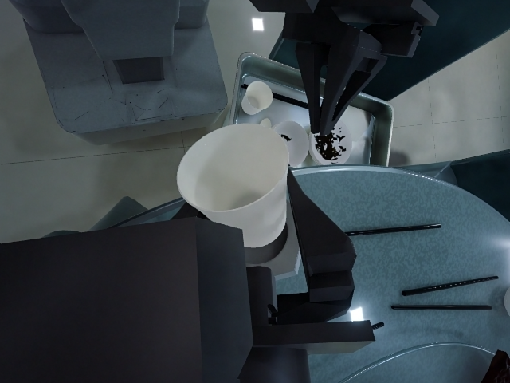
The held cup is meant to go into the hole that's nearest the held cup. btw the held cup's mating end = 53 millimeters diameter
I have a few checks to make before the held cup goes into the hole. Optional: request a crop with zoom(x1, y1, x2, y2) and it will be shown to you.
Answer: zoom(190, 150, 340, 300)
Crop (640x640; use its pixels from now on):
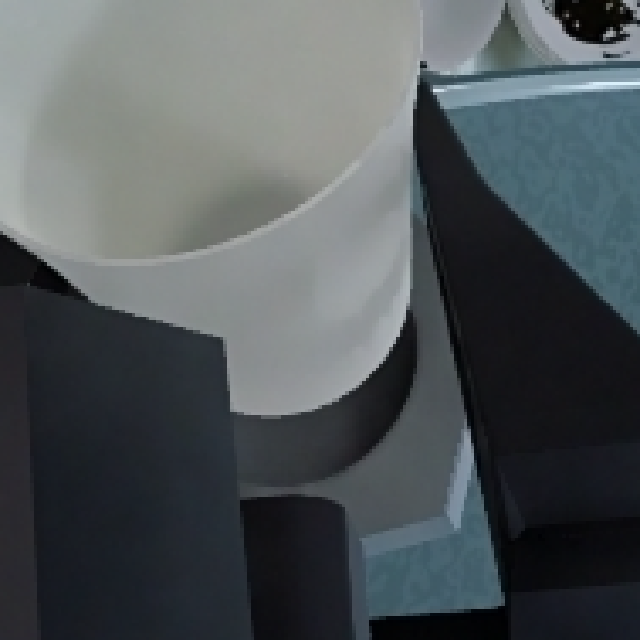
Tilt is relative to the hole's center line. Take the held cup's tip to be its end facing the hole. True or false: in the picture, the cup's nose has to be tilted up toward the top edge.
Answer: True
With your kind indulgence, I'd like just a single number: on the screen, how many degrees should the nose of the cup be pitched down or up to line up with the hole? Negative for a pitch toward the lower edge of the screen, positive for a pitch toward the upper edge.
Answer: +10°
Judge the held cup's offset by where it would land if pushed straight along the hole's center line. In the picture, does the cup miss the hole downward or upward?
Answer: It misses upward in the picture.
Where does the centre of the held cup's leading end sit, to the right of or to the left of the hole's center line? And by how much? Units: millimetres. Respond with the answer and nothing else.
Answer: Right, 5.8 mm
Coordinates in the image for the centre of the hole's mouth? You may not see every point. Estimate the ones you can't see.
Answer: (282, 347)
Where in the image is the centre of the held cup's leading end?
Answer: (282, 297)
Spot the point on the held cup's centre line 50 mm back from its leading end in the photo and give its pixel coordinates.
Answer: (216, 144)
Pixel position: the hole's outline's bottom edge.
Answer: (283, 487)
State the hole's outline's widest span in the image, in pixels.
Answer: 270 px
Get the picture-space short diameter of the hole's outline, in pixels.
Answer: 255 px
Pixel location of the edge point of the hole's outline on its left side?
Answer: (155, 354)
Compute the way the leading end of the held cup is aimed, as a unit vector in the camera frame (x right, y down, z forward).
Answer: [0.21, 0.57, 0.80]
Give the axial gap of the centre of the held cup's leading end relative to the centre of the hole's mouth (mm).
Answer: 27.9 mm
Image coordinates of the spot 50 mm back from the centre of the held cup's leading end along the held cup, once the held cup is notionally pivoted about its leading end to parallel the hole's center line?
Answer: (212, 195)
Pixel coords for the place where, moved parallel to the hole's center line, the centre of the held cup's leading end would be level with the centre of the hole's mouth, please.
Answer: (308, 336)
